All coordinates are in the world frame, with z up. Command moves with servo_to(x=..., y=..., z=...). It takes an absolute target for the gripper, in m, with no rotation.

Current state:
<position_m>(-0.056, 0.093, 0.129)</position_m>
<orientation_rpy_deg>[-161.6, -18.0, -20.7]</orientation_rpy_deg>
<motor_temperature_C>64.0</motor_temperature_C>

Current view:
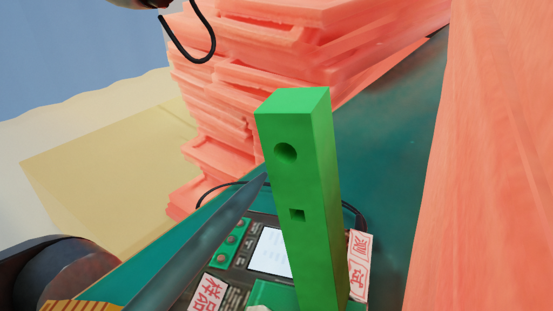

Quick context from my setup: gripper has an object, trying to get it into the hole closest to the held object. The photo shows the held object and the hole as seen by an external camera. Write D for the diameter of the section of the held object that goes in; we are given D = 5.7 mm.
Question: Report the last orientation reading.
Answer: [-161.6, -18.0, -20.7]

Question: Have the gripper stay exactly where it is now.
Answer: servo_to(x=-0.056, y=0.093, z=0.129)
